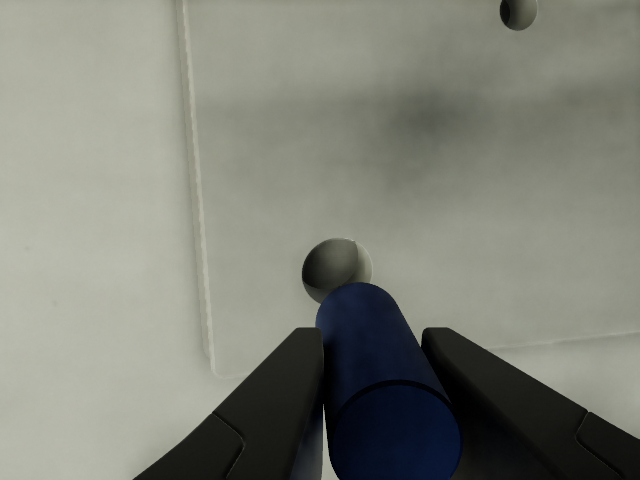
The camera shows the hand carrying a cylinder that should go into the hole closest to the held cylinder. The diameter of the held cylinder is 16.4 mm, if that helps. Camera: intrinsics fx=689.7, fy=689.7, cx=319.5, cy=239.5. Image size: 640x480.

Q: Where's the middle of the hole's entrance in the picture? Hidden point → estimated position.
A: [337, 272]
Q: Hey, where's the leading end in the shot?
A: [358, 323]
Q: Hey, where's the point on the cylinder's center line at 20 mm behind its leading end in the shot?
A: [370, 360]
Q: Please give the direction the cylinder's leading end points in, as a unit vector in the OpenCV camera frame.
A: [-0.04, -0.18, 0.98]
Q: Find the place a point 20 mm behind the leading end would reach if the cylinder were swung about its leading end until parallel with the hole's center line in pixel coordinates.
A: [387, 366]
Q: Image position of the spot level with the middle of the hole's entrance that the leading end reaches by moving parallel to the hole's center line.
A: [324, 274]
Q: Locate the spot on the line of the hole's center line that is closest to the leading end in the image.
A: [374, 321]
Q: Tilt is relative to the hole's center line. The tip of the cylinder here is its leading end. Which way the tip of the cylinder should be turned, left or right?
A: It should be turned to the left.
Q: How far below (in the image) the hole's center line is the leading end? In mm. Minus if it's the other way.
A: 0.2
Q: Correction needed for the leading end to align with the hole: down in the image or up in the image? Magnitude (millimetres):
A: 0.2 mm up
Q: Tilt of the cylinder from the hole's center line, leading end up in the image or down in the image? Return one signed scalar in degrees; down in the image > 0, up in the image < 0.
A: 3.4
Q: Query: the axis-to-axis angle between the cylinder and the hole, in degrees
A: 9.1
